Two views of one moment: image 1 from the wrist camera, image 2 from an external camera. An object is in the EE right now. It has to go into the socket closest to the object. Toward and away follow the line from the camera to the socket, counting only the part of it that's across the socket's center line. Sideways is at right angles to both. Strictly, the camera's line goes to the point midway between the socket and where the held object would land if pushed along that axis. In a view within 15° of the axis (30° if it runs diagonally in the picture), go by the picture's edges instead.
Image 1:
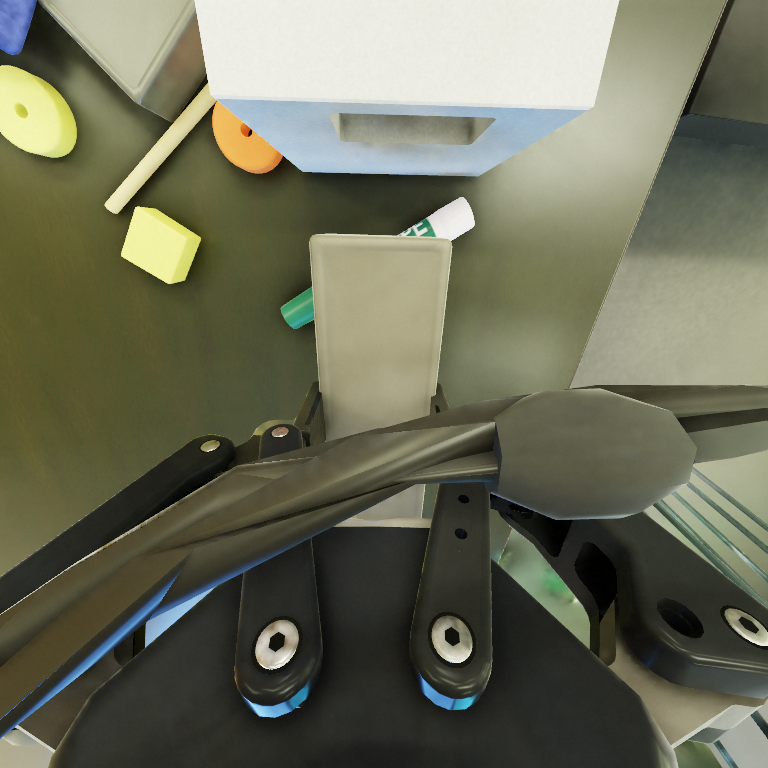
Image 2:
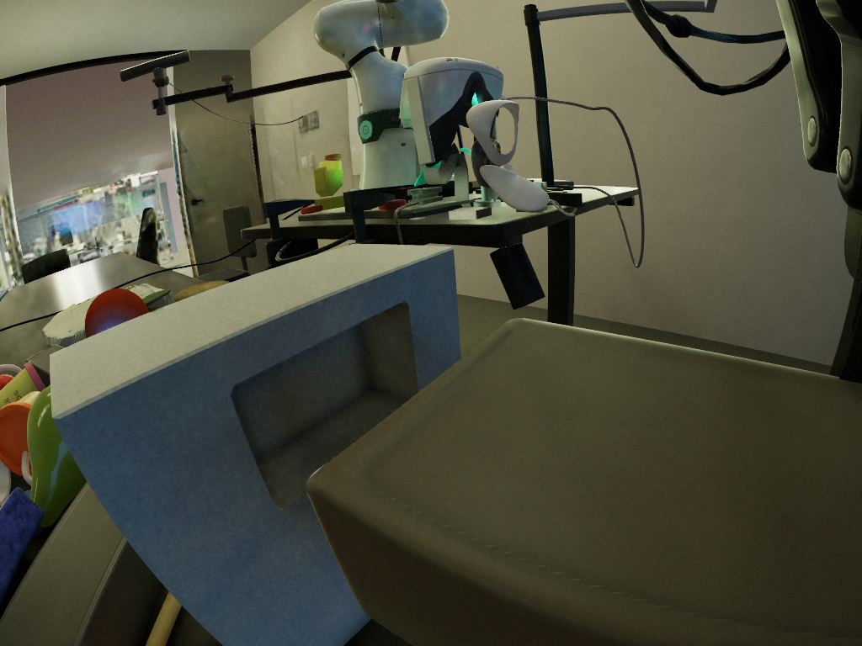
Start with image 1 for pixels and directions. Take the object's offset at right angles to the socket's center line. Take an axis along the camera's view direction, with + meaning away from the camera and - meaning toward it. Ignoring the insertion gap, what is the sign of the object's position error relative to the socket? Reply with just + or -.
-
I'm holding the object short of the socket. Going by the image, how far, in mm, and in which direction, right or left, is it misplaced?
8.3 mm, left
